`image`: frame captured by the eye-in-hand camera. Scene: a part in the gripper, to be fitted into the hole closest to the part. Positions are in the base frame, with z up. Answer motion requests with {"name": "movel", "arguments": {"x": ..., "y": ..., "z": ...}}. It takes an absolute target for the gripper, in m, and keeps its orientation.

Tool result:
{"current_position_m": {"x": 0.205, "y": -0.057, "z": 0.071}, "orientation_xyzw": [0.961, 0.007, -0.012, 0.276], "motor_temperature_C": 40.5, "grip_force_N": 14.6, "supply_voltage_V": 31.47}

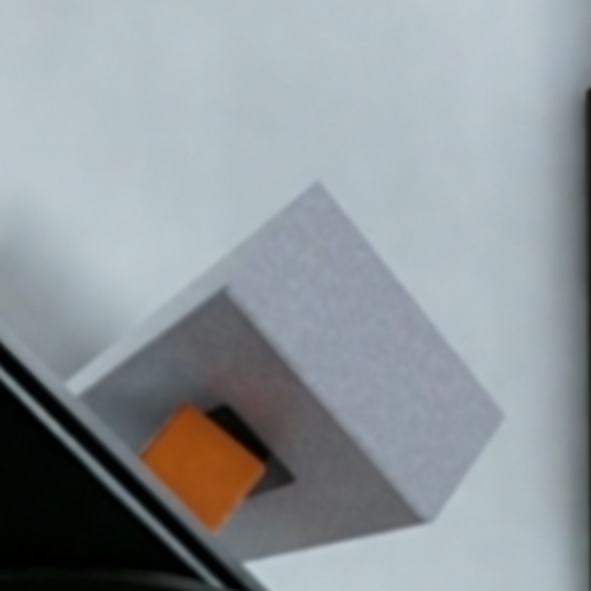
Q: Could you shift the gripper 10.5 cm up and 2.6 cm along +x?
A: {"name": "movel", "arguments": {"x": 0.231, "y": -0.057, "z": 0.176}}
